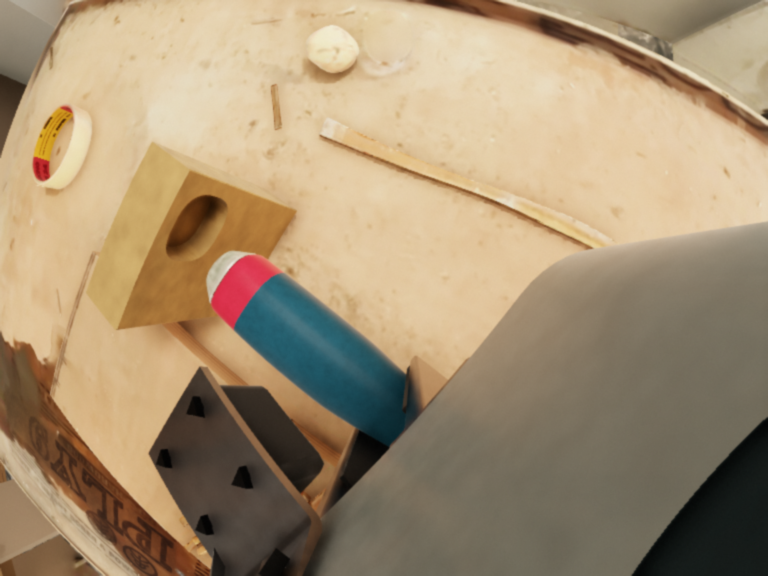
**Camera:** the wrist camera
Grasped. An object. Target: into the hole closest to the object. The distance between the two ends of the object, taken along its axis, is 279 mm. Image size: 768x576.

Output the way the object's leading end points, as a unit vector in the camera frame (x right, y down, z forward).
[-0.78, -0.62, 0.02]
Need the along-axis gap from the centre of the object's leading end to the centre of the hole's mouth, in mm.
20.6
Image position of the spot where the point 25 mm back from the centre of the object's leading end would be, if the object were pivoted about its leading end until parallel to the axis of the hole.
(259, 299)
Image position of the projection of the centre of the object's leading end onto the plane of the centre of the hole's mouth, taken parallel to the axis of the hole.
(191, 241)
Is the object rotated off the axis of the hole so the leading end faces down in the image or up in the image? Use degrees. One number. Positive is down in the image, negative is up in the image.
-1.9
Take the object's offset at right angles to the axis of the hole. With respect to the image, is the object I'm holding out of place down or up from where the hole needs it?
down
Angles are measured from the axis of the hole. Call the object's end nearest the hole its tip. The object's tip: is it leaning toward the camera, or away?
toward
